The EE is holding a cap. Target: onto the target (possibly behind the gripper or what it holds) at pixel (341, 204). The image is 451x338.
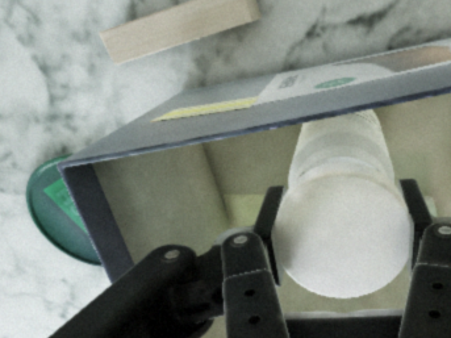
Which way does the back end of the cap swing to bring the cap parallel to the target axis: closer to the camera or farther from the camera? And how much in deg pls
6° farther
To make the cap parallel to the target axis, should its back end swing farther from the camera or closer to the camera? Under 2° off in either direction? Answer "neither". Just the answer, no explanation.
farther
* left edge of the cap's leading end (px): (278, 225)
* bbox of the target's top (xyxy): [290, 155, 392, 247]
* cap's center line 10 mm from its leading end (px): (342, 236)
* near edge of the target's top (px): (341, 155)
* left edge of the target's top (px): (290, 204)
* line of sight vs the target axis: 27°
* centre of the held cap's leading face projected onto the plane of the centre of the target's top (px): (342, 203)
